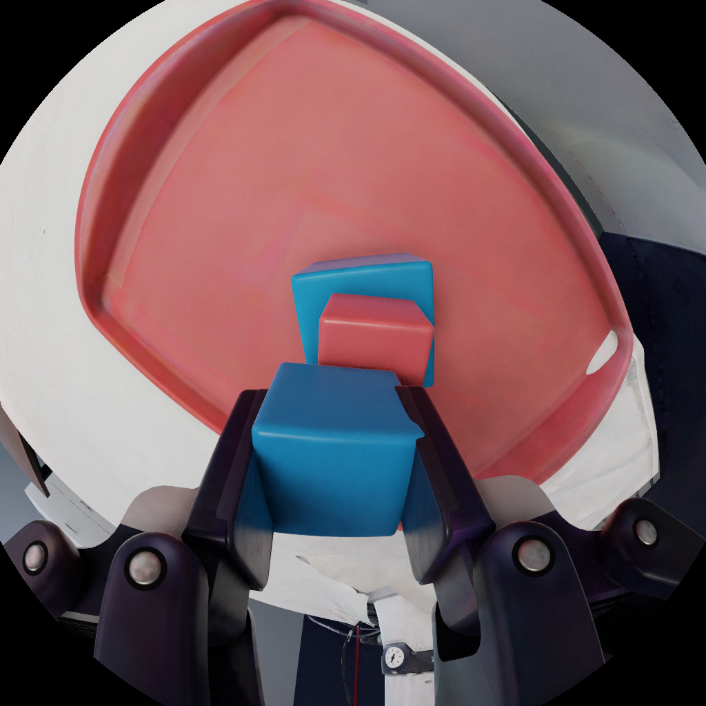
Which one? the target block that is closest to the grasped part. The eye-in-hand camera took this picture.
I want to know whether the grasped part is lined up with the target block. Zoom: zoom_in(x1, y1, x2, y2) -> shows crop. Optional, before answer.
zoom_in(220, 260, 530, 570)
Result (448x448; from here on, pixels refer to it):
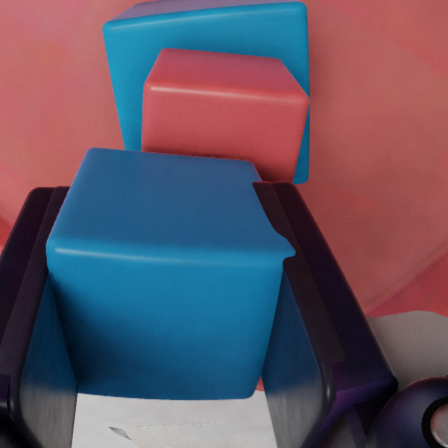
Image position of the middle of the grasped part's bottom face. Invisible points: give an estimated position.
(163, 223)
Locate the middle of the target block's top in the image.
(220, 165)
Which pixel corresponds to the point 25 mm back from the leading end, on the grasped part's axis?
(166, 321)
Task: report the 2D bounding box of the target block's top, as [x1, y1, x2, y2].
[139, 81, 313, 232]
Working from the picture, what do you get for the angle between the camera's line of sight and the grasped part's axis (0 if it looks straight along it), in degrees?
32°
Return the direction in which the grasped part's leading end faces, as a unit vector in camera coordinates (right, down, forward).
[-0.07, -0.33, 0.94]
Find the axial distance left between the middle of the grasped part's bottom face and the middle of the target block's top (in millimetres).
4.5 mm
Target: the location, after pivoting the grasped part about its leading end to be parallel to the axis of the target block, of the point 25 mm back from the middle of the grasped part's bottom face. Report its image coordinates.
(148, 331)
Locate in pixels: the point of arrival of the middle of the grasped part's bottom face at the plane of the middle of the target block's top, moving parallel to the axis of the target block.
(165, 209)
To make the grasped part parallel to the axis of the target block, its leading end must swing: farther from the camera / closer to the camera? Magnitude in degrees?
closer, 5°
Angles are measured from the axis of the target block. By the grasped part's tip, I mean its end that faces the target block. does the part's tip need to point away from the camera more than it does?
no
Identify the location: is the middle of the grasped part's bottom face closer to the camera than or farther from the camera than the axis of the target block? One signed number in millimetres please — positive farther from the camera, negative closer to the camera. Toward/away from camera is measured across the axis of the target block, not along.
10.6
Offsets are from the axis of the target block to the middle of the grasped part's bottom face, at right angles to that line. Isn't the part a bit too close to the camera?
No
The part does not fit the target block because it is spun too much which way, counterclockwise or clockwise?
clockwise
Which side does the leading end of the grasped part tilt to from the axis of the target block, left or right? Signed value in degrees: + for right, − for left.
-6
